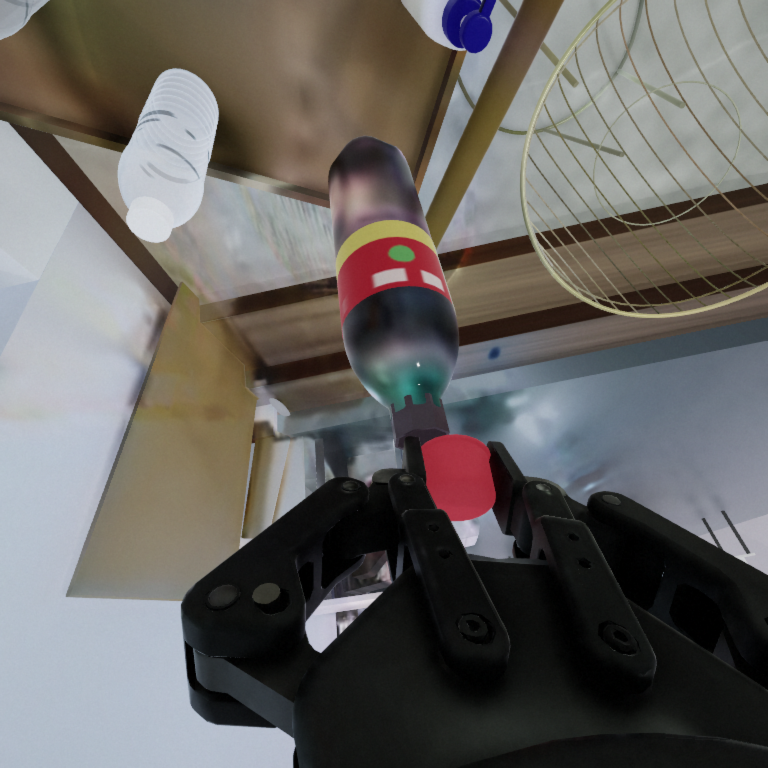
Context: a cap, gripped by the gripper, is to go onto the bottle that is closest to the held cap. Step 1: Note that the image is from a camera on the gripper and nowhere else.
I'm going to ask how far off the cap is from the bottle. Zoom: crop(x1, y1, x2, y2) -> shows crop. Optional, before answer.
crop(350, 380, 540, 570)
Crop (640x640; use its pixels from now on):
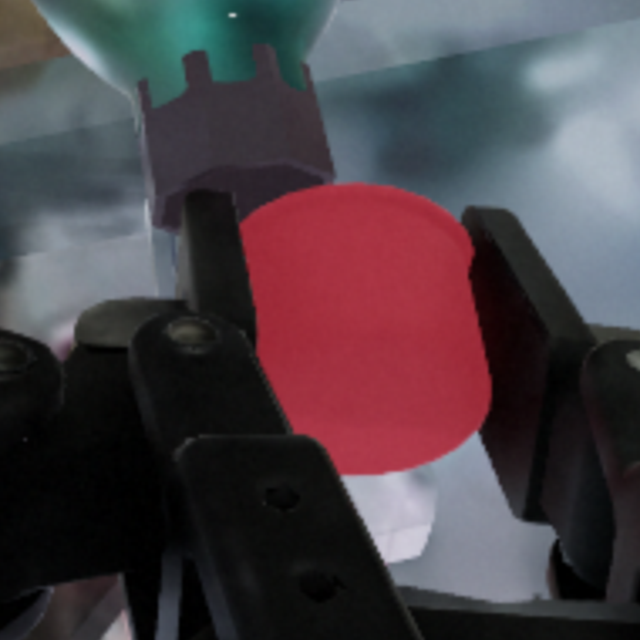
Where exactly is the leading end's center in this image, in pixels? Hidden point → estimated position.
[344, 269]
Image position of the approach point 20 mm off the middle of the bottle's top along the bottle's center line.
[272, 347]
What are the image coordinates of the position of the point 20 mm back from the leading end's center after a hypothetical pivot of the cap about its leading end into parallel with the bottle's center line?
[384, 425]
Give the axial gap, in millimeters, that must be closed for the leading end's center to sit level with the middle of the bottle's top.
11.9 mm
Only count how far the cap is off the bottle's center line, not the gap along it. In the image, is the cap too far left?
No
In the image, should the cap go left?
Yes
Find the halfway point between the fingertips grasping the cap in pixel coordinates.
[339, 263]
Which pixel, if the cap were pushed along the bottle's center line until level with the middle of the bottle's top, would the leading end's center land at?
[323, 185]
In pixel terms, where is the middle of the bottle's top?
[241, 202]
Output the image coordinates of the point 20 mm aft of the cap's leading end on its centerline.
[360, 403]
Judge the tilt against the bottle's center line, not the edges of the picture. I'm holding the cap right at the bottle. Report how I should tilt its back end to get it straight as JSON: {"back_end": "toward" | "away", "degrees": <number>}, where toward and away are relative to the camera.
{"back_end": "away", "degrees": 20}
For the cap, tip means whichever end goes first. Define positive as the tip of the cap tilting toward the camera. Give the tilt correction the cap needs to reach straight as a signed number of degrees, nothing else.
20
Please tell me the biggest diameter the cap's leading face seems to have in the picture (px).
259 px
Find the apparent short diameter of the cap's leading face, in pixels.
166 px
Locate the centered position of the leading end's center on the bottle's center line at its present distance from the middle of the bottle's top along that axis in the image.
[259, 286]
